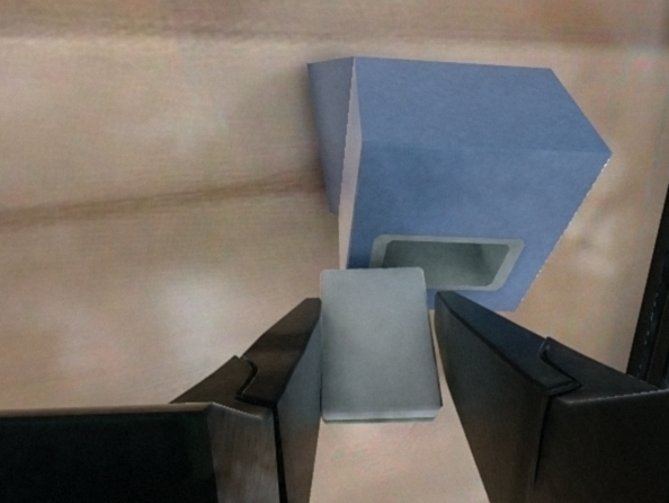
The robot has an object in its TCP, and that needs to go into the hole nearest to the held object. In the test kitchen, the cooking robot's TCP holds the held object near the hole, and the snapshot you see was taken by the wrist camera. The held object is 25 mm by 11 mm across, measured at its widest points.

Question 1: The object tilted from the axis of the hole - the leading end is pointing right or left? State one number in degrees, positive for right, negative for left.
+2

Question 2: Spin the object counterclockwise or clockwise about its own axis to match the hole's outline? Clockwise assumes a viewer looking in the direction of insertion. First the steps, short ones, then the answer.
Across its leading end, its midline runs from (320,279) to (420,276)
Matched to the hole, that would run from (320,277) to (419,279)
So it's rolled about 5° counterclockwise
Answer: clockwise

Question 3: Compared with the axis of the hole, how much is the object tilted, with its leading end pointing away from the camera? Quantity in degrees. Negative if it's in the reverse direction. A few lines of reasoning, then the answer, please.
If it were straight, the object would be seen about 51° from end-on
It's seen about 59° from end-on
Its tail end leans 59 - 51 = 8° away from the camera, so its leading end points toward the camera
Answer: -8
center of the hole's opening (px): (442,264)
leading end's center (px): (370,278)
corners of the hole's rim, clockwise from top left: (387,239), (512,244), (490,286), (378,283)
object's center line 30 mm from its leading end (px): (379,398)
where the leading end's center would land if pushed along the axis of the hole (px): (369,269)
